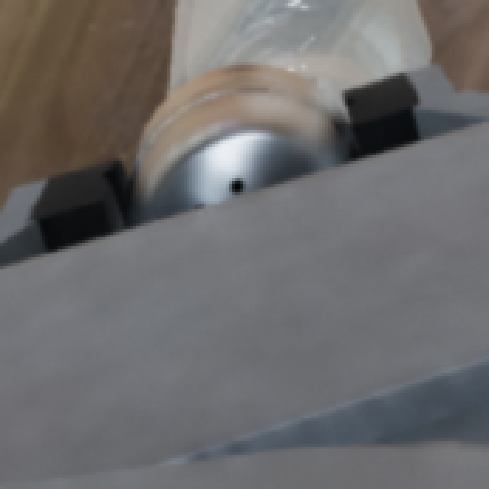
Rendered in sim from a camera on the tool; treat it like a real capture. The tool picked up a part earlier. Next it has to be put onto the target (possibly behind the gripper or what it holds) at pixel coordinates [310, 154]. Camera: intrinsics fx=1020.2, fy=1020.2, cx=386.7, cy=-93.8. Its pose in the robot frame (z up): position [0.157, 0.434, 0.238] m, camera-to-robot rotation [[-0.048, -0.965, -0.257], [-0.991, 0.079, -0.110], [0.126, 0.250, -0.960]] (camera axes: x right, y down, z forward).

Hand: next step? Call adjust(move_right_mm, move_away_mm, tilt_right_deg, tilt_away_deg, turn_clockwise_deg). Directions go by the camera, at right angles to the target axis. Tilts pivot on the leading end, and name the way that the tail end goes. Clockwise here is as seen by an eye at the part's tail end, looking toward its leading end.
adjust(9.3, 0.6, -1, 7, 0)
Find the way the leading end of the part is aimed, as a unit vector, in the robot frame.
[-0.13, 0.02, -0.99]
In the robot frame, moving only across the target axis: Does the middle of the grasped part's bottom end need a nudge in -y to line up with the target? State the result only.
Yes
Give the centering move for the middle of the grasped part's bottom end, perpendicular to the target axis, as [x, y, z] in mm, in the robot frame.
[-0.9, -9.3, 0.0]
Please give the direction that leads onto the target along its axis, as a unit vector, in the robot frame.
[0.00, 0.00, -1.00]
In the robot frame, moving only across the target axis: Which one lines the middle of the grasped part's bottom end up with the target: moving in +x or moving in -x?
-x
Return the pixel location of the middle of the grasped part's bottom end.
[248, 172]
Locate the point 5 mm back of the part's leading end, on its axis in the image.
[248, 185]
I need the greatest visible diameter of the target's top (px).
198 px
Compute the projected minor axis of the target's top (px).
176 px
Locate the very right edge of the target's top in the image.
[408, 146]
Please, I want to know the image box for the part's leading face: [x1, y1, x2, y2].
[134, 64, 359, 277]
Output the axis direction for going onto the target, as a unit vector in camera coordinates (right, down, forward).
[-0.13, -0.25, 0.96]
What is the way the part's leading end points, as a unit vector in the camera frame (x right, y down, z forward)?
[-0.14, -0.12, 0.98]
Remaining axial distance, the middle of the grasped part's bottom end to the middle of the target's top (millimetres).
5.0 mm
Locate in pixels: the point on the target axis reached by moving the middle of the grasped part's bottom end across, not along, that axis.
[312, 170]
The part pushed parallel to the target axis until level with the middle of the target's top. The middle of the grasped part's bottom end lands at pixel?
[248, 155]
